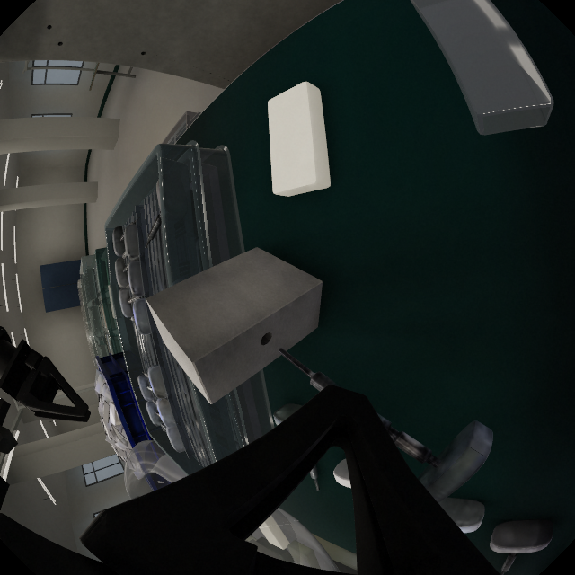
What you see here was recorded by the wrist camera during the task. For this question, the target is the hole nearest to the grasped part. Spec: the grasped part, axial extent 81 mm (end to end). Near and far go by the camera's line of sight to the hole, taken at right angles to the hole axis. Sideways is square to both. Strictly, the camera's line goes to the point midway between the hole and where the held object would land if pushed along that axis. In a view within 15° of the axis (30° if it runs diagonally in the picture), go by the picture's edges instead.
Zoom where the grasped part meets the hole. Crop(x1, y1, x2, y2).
crop(240, 280, 360, 400)
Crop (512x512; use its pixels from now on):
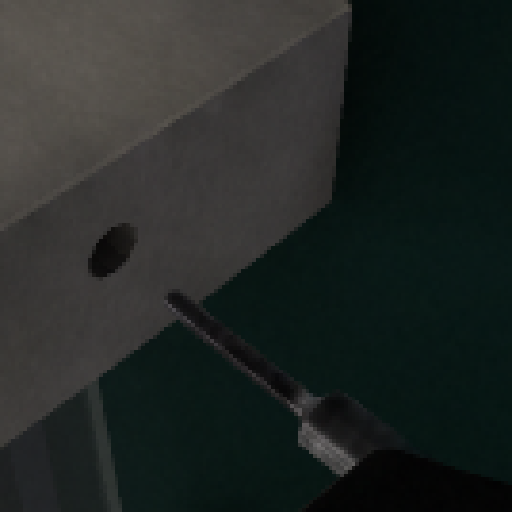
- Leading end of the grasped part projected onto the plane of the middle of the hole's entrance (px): (102, 243)
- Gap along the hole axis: 9 mm
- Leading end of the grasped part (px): (168, 296)
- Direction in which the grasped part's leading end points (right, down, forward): [-0.69, -0.43, 0.58]
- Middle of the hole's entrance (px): (112, 251)

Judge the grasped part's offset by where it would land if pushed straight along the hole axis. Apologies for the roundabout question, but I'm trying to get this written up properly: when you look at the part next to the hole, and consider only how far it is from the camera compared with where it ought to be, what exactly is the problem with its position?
It's too close to the camera

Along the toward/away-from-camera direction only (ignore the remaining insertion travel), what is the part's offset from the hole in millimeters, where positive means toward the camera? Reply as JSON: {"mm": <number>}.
{"mm": 2}
